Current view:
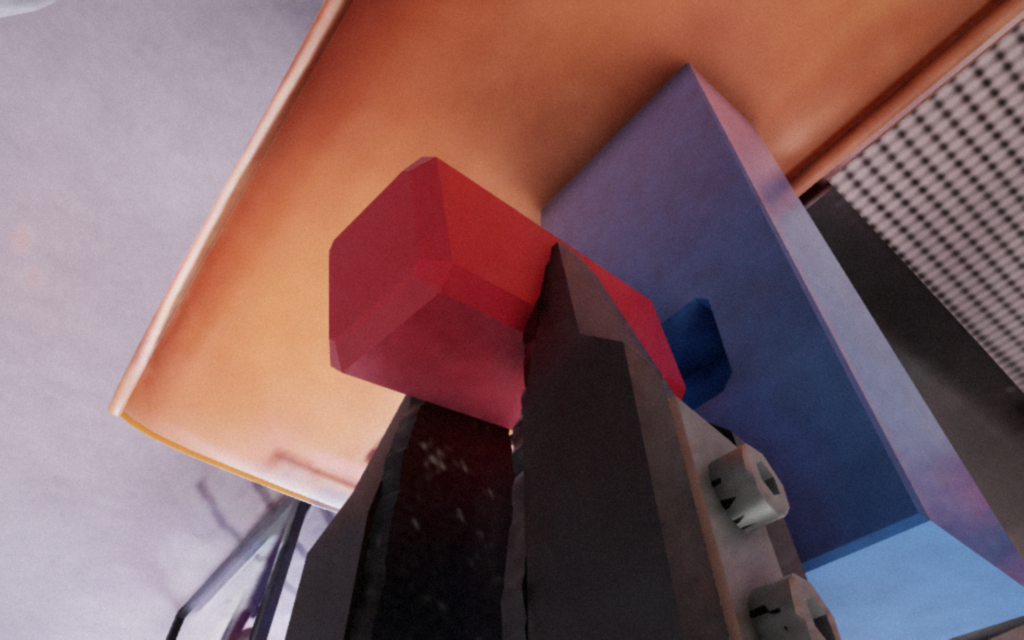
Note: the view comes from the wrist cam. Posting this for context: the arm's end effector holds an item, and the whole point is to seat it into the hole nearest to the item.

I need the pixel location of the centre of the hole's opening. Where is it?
(667, 369)
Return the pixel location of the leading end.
(613, 375)
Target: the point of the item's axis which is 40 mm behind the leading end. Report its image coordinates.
(414, 276)
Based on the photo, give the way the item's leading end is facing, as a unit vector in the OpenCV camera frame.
[0.68, 0.34, 0.64]
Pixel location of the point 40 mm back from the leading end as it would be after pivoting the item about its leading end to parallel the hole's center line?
(397, 236)
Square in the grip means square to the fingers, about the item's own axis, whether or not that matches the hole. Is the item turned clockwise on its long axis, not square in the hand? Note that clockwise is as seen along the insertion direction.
yes
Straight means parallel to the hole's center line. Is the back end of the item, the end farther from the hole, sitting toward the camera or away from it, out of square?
Toward the camera
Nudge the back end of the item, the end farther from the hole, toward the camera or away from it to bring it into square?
Away from it
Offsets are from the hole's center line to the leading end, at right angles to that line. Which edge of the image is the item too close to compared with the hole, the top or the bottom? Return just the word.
bottom
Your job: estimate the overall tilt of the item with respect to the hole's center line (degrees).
17°
